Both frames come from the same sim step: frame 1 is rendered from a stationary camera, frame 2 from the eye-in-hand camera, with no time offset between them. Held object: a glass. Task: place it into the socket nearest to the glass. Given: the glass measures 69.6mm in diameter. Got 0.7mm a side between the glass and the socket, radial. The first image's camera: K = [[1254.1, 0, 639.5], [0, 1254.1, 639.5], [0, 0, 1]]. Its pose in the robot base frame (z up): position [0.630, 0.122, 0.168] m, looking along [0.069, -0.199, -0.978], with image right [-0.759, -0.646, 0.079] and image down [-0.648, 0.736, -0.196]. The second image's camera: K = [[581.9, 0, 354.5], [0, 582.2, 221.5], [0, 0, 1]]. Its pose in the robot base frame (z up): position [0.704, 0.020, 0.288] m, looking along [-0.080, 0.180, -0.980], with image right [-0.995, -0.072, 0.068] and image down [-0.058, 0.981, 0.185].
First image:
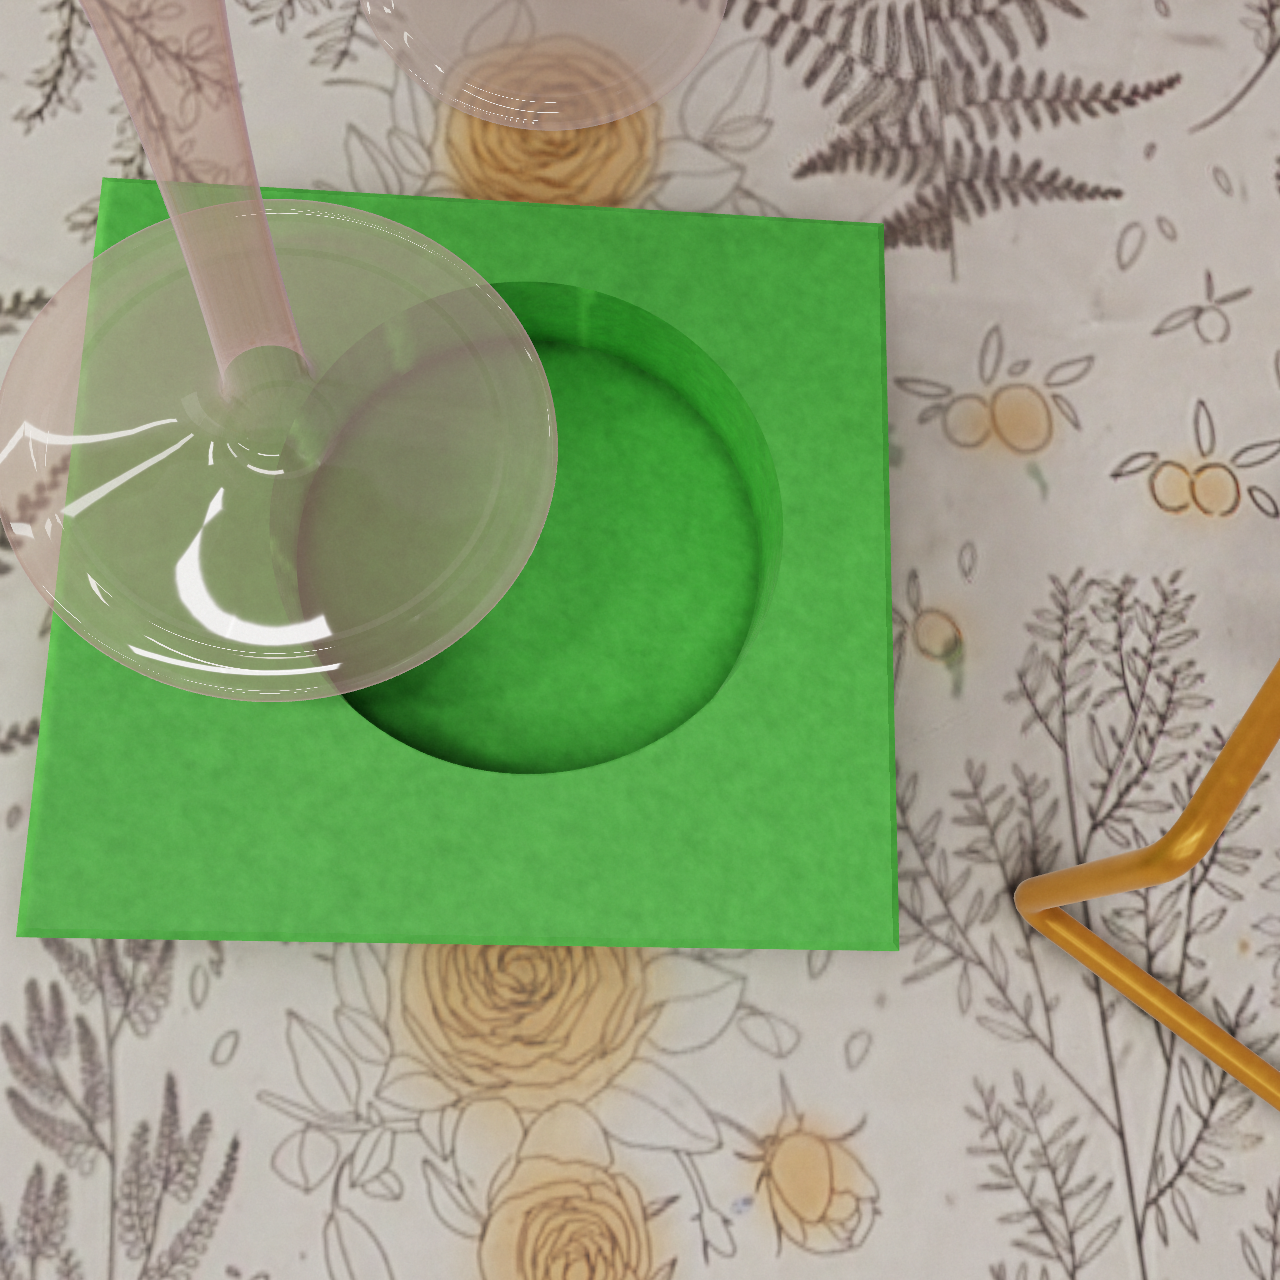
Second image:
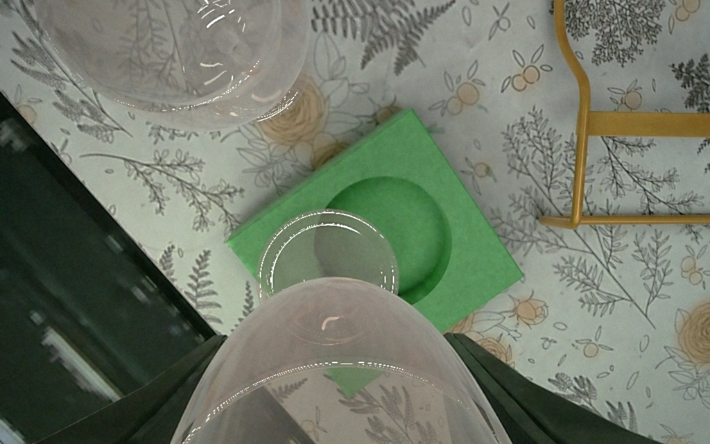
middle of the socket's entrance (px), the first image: (530, 518)
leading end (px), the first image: (285, 441)
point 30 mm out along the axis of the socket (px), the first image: (528, 442)
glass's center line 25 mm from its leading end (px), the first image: (256, 340)
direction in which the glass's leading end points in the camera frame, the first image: [-0.14, 0.29, 0.95]
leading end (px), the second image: (327, 279)
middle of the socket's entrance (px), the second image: (383, 245)
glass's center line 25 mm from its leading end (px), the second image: (328, 289)
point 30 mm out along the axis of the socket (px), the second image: (390, 260)
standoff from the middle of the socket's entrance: 12.3 mm
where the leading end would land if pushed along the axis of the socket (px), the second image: (327, 273)
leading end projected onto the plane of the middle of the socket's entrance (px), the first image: (303, 472)
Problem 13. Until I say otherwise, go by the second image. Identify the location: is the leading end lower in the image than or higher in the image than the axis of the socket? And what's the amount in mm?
13.9 mm lower
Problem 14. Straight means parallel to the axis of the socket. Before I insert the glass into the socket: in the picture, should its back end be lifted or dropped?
Dropped
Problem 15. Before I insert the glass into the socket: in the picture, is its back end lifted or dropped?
Lifted
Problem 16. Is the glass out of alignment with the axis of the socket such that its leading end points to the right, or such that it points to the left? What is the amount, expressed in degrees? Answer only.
1 degree right
